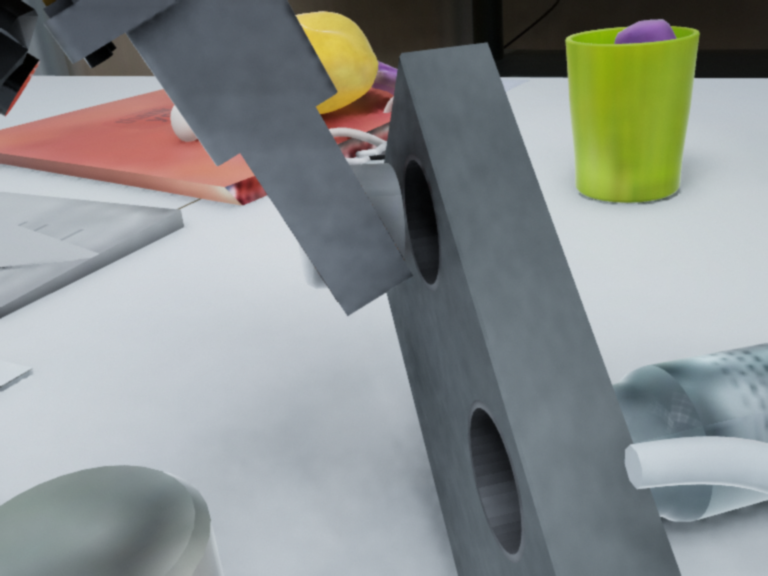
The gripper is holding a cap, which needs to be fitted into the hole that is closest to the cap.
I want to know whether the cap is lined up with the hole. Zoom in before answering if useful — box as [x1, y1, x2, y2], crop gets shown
[260, 110, 530, 380]
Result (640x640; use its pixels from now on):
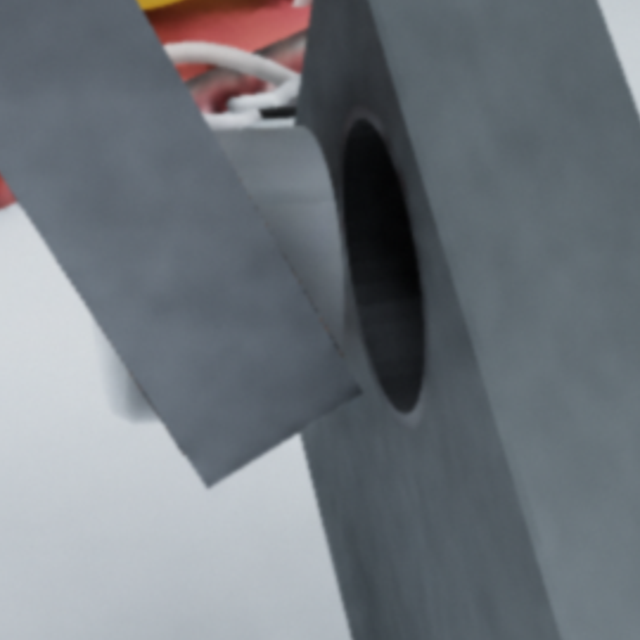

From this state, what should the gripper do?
Swing the cap's tail end 5.3° down in the image and 2.8° away from the camera, pivoting on its leading end. Shift the cap 1 mm down in the image and 3 mm toward the camera. Then push it straight in.

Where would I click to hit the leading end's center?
[307, 269]

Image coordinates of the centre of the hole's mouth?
[381, 267]

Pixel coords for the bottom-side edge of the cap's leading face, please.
[316, 410]

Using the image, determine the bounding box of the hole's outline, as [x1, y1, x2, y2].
[342, 118, 424, 414]

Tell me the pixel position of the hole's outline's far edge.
[349, 272]

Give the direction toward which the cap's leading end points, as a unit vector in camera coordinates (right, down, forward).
[0.97, -0.08, 0.22]

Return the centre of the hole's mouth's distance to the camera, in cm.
16.7 cm

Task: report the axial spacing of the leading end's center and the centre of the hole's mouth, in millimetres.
6

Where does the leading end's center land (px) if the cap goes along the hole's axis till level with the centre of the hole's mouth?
[371, 258]
